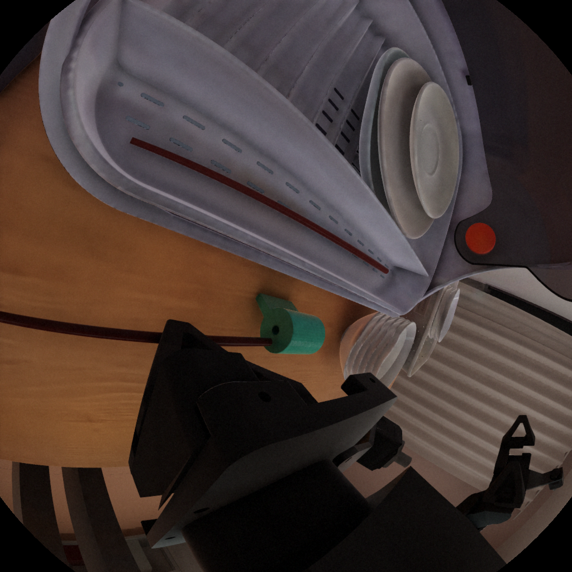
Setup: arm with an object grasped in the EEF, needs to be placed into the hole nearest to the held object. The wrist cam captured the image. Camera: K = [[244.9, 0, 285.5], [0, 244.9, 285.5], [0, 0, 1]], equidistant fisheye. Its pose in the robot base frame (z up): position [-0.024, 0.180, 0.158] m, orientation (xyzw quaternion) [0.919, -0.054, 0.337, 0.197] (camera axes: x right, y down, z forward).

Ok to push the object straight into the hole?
No. Swing the object's tail end 3.2° toward the top of the picture and 4.3° to the far side, pivoting on its leading end. Shift the object 9.2 mm toward the top of the picture and 1.2 mm to the near side. Then guide it straight in.
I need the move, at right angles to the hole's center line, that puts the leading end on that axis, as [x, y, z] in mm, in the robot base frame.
[4.2, 7.9, -2.5]
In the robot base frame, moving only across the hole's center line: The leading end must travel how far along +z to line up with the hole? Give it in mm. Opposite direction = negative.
-2.5
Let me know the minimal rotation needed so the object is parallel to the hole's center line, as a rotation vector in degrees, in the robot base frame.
[-2, -5, -1]
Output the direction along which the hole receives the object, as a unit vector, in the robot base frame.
[0.88, -0.47, 0.00]
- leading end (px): [269, 341]
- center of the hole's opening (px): [275, 330]
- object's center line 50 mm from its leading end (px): [214, 340]
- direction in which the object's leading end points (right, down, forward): [0.61, 0.17, 0.77]
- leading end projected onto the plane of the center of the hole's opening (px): [273, 342]
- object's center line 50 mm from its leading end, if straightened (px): [211, 335]
